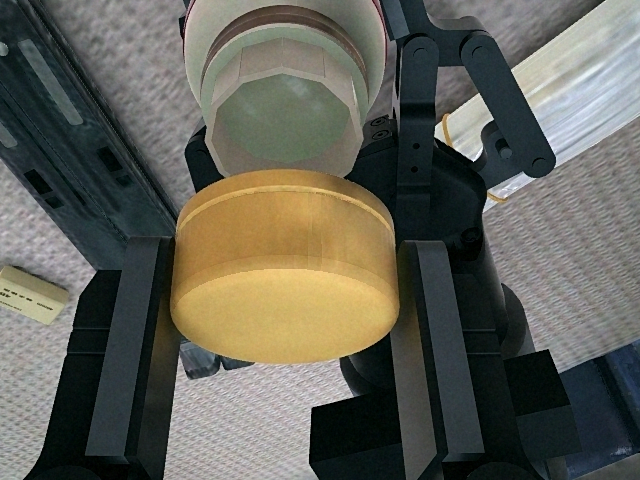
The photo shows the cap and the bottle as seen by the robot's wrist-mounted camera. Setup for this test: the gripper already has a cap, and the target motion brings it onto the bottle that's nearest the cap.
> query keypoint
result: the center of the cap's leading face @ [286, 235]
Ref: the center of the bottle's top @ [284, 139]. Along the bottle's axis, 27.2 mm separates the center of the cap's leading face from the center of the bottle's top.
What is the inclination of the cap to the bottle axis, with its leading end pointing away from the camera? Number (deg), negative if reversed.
-15

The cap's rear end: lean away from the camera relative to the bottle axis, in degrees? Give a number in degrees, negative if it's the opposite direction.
15

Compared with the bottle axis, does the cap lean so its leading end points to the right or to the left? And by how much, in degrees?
0°

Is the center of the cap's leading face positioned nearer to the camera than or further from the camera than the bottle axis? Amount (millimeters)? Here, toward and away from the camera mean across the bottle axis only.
3.3 mm further

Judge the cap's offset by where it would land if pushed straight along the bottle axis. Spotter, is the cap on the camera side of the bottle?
No
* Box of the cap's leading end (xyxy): [176, 168, 393, 285]
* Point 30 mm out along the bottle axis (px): [282, 232]
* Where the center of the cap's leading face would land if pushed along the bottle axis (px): [287, 152]
